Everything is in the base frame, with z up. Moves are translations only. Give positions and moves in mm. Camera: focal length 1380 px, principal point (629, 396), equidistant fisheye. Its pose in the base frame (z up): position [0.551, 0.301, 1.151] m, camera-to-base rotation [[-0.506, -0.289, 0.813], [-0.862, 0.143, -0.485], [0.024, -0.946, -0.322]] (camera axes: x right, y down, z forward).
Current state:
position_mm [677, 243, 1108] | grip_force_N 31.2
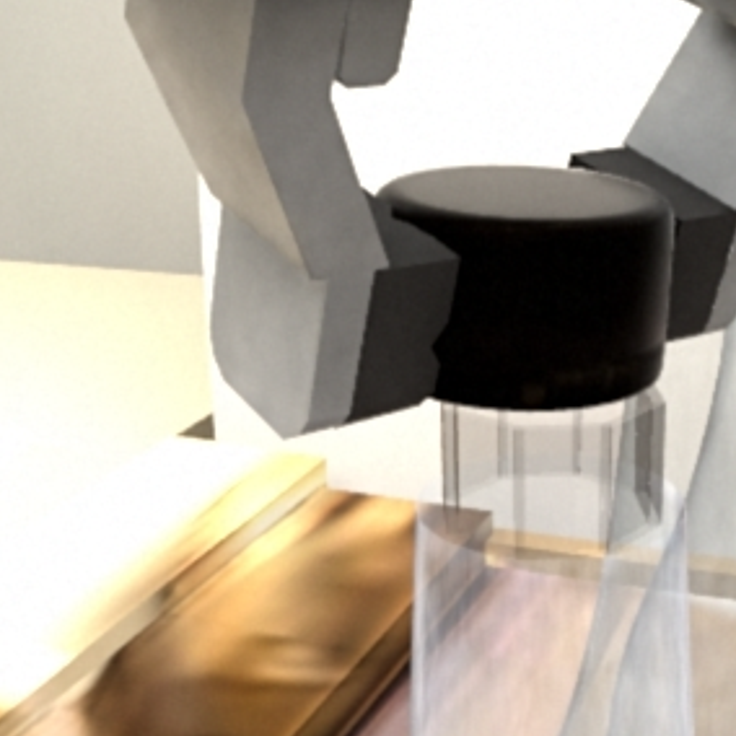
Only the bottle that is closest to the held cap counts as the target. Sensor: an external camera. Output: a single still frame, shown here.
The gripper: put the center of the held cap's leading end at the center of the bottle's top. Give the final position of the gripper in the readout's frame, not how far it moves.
[679, 238, 1103]
